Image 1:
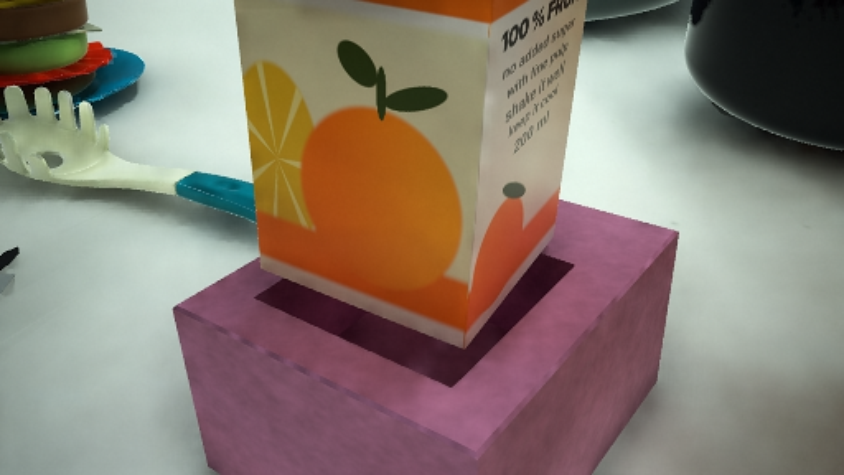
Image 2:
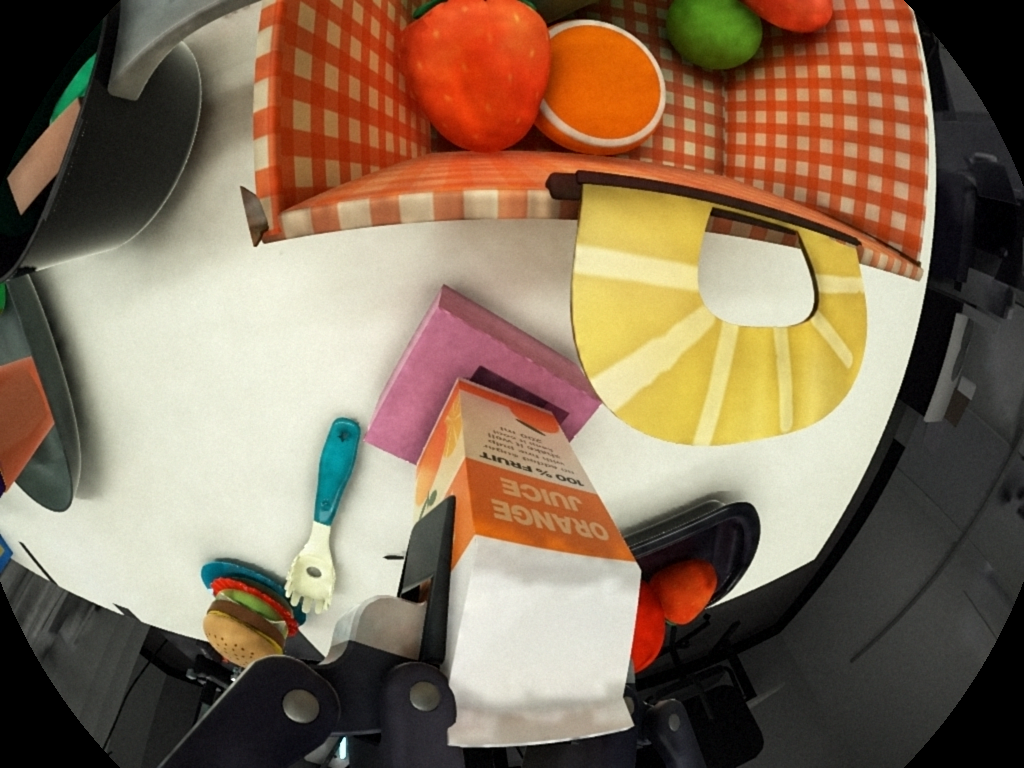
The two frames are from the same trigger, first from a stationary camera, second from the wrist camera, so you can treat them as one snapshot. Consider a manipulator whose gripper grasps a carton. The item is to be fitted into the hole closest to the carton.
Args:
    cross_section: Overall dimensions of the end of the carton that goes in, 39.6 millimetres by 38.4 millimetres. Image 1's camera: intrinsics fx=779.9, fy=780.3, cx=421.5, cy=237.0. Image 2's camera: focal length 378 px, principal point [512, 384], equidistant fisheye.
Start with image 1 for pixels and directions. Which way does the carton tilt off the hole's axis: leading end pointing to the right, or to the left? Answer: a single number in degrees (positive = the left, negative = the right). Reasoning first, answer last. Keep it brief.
Leading end at [414, 251]
30 mm back along its center line: [420, 92]
If it were straight, that would be at [407, 88]
The difference has a component of 12.0 px to the right
At about 6.32 px/mm, that's 12.0 / 6.32 = 1.9 mm
Its rear end leans asin(1.9 / 30) = 4° that way, so its leading end points to the left
So: +4

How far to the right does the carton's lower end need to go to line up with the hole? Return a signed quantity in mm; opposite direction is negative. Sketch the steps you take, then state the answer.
Leading end at [414, 251], hole at [418, 280]
Gap along the axis ≈ 3.0 mm
Pushed straight in, it lands at [415, 265]
Its miss has a component of 2.9 px to the left
Scale that way ≈ 5.65 px/mm
Offset = 2.9 / 5.65 = 0.5 mm
So: +0.5

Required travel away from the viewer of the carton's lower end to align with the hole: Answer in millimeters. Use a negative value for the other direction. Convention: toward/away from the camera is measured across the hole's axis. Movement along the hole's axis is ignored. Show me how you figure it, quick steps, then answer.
Image 1: leading end at [414, 251], hole at [418, 280]
Image 2: leading end at [483, 438], hole at [495, 431]
Let g be the gap along the axis, d the offset away from image 1's camera, and s the offset to the right in image 1
s ≈ -0.5 mm
In image 1 it looks 5.2 mm out along the axis: 0.84 g + 0.54 d = 5.2
In image 2 it looks -5.1 mm across the axis (right is positive): -1.0 d + 0.04 s = -5.1
Solving: g = 2.9 mm, d = 5.1 mm
So: -5.1

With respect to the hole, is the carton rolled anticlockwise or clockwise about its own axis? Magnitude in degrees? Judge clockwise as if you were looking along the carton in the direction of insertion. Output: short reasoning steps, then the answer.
Across its leading end, its midline runs from [324, 220] to [515, 286]
Matched to the hole, that would run from [331, 215] to [509, 292]
So it's rolled about 7° anticlockwise
So: 7° anticlockwise

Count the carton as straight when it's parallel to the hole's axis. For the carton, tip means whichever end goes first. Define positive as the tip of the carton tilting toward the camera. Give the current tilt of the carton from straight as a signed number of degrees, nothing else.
-3

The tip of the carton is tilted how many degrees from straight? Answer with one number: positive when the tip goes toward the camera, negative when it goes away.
-3°

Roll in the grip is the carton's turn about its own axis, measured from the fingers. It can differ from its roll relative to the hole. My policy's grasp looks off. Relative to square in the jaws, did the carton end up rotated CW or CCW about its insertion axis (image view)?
CCW

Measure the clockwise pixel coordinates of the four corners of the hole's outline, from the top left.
[250, 297], [395, 206], [579, 264], [451, 387]

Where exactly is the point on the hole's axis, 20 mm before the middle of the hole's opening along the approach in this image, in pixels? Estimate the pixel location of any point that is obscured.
[414, 176]

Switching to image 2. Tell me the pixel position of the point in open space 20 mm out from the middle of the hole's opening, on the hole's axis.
[501, 464]

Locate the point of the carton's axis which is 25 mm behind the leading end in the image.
[491, 479]

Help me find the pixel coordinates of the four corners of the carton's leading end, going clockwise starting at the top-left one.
[456, 374], [551, 412], [505, 491], [416, 463]

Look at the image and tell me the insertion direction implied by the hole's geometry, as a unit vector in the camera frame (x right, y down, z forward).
[-0.12, -0.45, 0.89]

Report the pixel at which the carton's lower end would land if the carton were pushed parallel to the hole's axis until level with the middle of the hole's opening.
[482, 434]

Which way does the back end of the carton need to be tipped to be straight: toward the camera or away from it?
The back end needs to be tipped away from the camera.

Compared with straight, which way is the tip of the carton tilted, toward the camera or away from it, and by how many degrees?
Away from the camera, 4°
